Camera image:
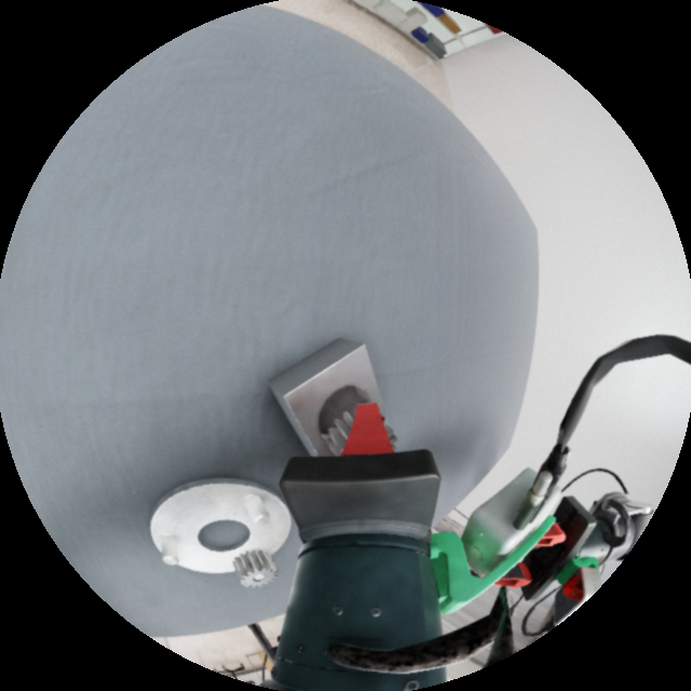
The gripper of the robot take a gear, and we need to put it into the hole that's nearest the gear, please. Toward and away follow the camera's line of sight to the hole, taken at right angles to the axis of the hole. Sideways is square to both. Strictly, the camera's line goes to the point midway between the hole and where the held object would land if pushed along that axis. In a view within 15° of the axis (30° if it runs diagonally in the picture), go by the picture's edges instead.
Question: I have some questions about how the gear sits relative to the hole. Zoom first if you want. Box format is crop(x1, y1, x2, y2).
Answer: crop(270, 370, 420, 520)
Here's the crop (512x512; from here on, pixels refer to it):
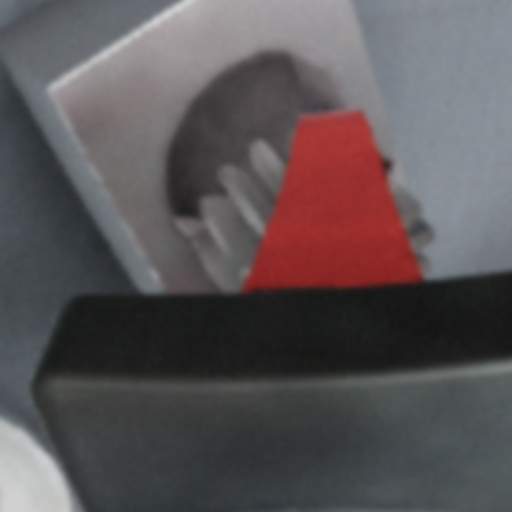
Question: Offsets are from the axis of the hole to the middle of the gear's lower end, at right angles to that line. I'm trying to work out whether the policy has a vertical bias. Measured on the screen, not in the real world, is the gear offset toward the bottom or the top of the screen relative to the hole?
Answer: Bottom
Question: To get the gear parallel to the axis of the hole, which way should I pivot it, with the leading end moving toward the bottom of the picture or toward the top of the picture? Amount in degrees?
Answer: Down, 11.3°
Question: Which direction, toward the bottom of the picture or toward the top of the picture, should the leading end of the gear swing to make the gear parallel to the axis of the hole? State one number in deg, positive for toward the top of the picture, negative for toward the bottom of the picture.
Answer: -11.3
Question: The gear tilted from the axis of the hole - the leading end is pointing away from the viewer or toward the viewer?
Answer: Away
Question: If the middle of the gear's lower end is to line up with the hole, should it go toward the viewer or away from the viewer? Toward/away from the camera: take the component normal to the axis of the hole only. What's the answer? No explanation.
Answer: Toward
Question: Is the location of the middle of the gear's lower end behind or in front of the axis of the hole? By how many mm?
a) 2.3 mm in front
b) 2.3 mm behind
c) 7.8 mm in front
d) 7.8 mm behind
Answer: d
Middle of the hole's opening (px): (259, 153)
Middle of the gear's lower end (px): (287, 214)
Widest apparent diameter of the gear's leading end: 198 px
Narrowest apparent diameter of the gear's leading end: 148 px
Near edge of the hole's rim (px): (190, 103)
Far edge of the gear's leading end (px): (346, 255)
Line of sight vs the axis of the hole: 44.1°
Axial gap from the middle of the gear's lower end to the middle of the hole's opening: 9.8 mm
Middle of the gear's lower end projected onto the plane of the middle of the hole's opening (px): (260, 196)
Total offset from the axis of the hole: 11.0 mm
